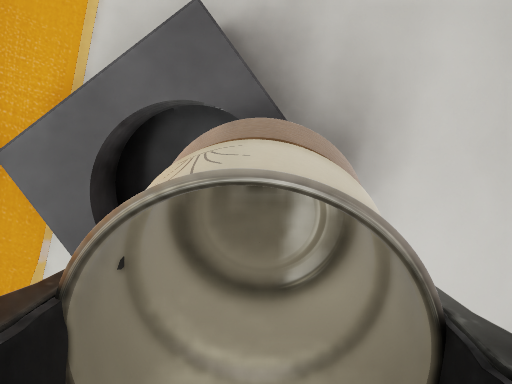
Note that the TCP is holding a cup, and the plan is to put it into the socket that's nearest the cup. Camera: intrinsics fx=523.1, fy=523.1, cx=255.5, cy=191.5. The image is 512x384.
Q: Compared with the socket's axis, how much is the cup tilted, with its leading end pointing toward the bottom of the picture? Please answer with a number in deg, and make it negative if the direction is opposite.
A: -12.3

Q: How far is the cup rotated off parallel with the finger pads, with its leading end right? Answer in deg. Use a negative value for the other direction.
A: 0.9

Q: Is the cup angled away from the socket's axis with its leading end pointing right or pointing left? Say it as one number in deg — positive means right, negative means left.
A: 1.1

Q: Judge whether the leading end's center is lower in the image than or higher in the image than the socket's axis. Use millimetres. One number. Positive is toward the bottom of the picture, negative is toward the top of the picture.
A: 4.0

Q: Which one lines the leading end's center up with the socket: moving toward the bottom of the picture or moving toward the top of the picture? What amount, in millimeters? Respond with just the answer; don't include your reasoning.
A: 4.0 mm up
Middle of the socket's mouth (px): (182, 194)
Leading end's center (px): (262, 212)
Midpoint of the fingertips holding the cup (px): (255, 251)
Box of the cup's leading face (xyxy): [173, 124, 351, 290]
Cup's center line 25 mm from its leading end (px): (258, 241)
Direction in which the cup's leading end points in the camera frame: [0.05, -0.32, 0.95]

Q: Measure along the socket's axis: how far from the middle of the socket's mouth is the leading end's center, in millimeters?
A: Can't tell exactly from nearly end-on: roughly 0 to 20 mm. A look from the side would settle it.
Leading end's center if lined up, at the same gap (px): (174, 200)
